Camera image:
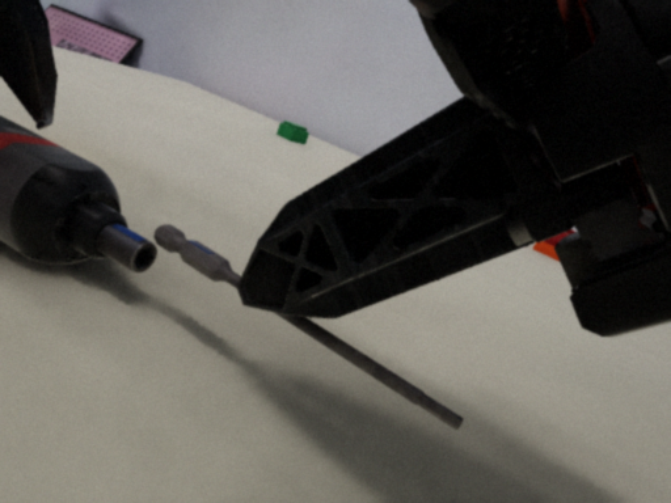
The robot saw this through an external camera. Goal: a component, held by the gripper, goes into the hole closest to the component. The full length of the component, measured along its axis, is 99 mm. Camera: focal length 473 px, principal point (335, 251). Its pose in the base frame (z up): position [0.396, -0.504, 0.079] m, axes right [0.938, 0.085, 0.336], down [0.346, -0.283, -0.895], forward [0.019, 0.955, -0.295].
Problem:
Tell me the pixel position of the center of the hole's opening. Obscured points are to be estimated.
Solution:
(144, 258)
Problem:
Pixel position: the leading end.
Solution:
(161, 232)
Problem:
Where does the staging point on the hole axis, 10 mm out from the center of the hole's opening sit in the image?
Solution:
(169, 272)
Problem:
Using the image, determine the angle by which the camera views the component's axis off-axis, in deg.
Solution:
47 degrees
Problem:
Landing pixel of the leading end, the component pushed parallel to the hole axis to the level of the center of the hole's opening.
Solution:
(157, 230)
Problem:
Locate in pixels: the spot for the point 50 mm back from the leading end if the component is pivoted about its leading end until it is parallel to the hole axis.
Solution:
(298, 308)
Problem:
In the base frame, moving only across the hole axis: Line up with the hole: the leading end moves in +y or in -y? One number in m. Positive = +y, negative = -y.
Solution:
-0.002
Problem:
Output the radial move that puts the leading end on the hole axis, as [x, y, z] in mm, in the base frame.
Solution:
[-0.9, -2.4, -8.9]
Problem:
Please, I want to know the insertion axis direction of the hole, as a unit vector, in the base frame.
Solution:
[-0.94, 0.35, 0.00]
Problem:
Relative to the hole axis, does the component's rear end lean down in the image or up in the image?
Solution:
down
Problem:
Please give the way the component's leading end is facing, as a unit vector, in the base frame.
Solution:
[-0.89, 0.45, 0.00]
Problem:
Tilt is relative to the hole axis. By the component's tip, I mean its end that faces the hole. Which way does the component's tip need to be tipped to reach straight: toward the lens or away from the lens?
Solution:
Toward the lens, by 5°.
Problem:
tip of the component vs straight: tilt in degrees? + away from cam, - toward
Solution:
+5°
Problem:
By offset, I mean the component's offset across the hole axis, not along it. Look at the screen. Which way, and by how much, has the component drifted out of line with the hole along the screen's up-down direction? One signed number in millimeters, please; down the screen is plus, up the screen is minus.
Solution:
-9 mm
